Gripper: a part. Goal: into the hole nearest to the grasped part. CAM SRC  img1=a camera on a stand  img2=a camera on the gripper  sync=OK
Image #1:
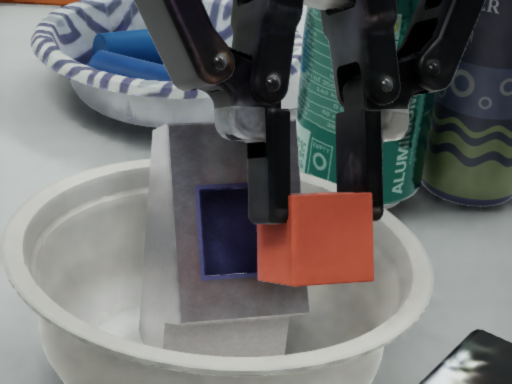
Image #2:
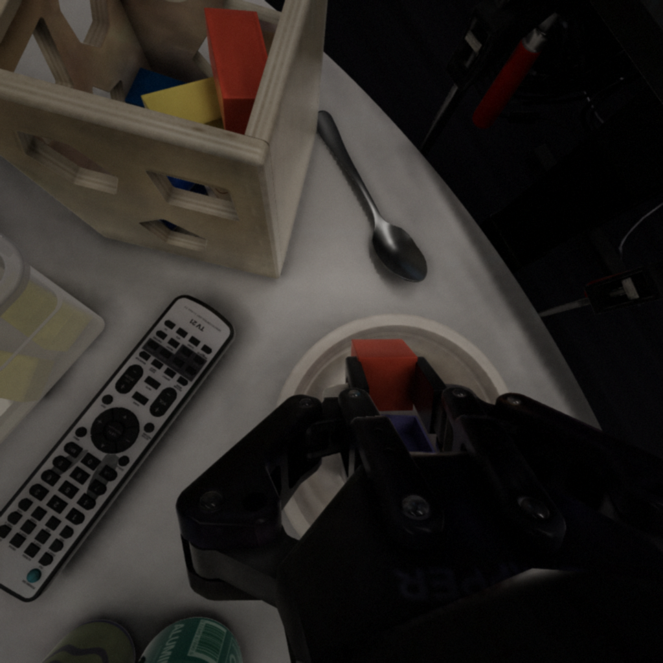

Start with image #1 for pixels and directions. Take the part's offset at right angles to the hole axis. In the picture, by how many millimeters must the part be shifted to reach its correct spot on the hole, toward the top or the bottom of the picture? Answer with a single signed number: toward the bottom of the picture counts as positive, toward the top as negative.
-4.0 mm

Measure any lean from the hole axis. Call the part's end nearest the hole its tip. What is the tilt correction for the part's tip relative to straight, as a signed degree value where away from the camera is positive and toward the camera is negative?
+4°

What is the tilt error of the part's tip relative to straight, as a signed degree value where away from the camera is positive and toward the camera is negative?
-4°

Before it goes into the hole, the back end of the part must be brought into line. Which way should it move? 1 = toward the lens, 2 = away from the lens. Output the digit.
1

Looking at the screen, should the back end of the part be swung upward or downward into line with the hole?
upward

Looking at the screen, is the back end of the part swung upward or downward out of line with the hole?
downward

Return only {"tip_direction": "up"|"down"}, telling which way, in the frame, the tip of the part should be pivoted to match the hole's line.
{"tip_direction": "down"}

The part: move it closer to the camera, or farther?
Closer

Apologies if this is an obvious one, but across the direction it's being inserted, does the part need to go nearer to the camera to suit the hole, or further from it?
nearer

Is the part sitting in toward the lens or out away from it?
out
